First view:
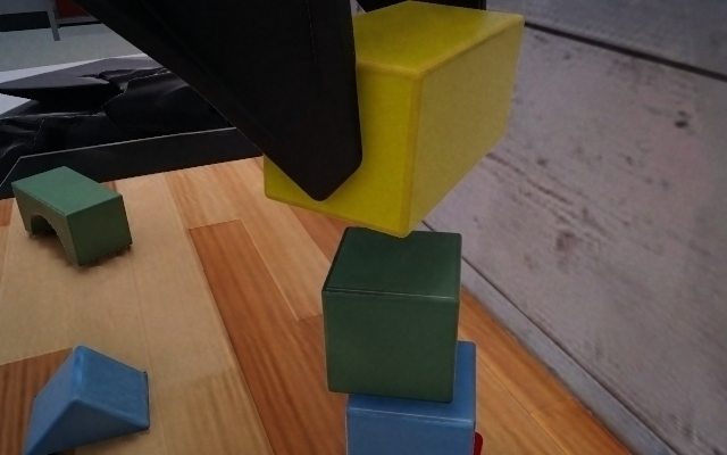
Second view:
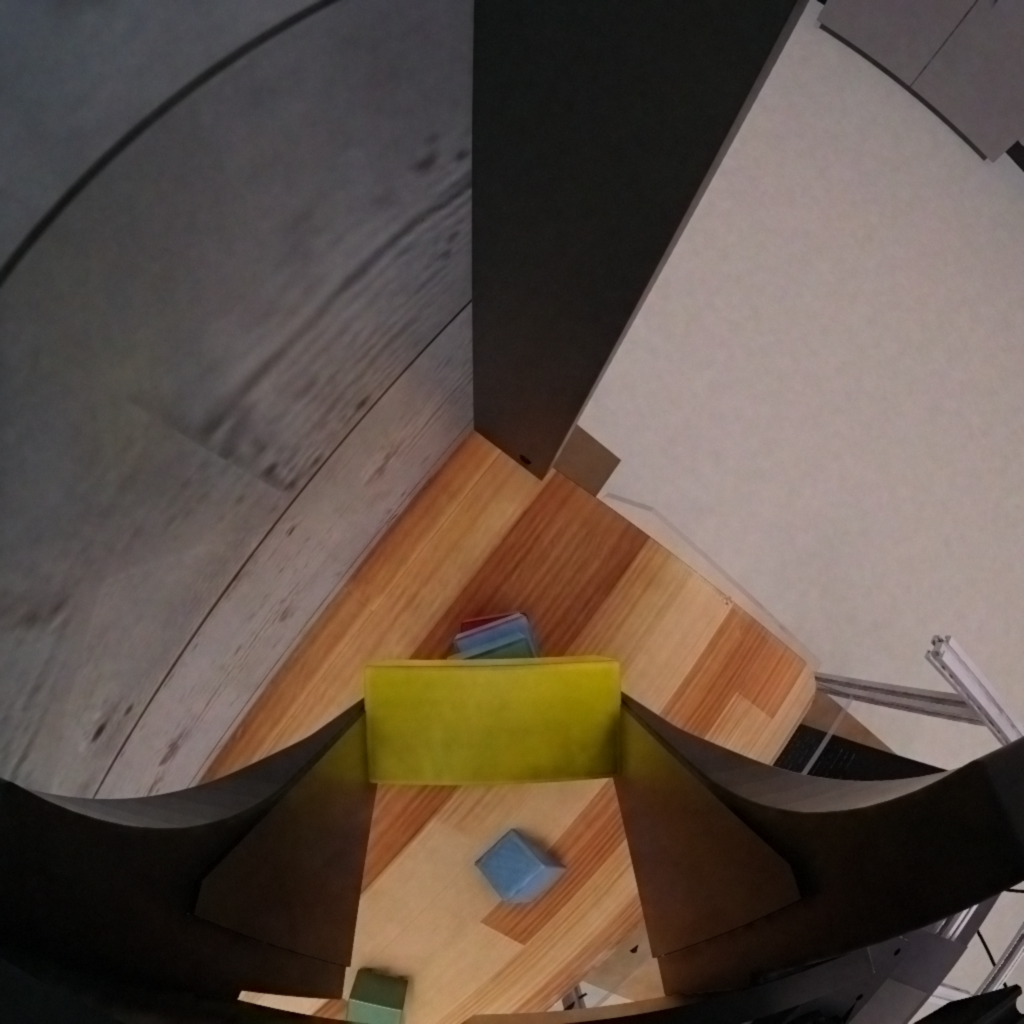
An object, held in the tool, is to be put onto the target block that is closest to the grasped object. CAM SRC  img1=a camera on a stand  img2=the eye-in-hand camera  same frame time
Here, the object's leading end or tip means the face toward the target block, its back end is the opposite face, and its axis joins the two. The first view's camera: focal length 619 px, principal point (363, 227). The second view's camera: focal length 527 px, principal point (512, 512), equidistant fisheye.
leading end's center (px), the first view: (400, 164)
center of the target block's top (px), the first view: (396, 258)
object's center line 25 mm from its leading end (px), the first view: (410, 44)
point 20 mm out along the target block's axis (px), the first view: (397, 176)
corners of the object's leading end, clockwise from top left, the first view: (261, 200), (398, 114), (506, 136), (404, 242)
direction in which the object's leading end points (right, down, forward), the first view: [-0.05, 0.88, 0.48]
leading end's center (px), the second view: (493, 709)
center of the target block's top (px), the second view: (499, 693)
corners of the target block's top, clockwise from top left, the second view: (442, 667), (526, 637), (556, 718), (473, 748)
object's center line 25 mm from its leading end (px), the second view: (493, 724)
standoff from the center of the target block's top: 0.022 m
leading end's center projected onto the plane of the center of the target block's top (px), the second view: (491, 695)
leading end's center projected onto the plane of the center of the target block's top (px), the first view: (399, 252)
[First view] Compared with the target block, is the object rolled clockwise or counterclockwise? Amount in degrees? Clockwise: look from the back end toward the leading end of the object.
clockwise, 19°
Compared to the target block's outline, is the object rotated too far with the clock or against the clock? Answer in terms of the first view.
with
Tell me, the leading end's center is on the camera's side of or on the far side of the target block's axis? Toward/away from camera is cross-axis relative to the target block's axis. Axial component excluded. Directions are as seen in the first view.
far side
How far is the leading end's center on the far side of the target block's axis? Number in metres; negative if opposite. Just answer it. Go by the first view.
0.003
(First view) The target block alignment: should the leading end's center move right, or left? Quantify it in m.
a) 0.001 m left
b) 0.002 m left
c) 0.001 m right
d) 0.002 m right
a
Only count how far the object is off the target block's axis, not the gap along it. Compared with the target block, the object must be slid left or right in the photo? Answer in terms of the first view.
Left
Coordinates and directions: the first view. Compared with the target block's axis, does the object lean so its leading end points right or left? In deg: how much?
left, 4°
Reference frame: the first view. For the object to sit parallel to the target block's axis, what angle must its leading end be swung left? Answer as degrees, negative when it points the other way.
-4
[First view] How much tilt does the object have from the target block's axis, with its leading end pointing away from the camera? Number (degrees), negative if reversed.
0
